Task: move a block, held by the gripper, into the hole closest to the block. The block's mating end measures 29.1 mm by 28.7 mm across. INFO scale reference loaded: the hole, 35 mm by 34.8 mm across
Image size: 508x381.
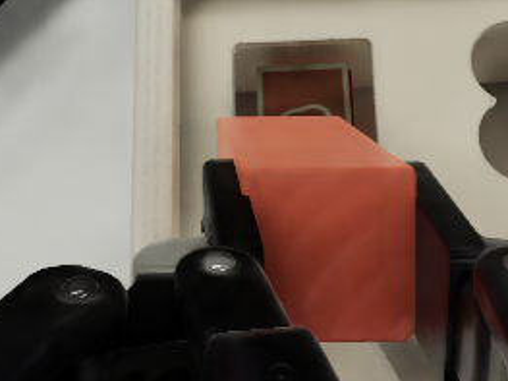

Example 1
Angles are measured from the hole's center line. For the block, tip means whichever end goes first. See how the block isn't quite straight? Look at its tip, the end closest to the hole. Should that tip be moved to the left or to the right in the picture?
Right
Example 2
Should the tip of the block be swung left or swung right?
It should be swung right.
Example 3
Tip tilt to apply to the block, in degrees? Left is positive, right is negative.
-10°
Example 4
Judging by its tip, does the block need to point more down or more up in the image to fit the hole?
down
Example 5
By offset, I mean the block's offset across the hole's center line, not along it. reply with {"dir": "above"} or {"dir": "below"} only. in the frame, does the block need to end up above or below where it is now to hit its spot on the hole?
{"dir": "above"}
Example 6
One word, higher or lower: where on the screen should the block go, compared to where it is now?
higher
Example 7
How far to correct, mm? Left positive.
-6.0 mm
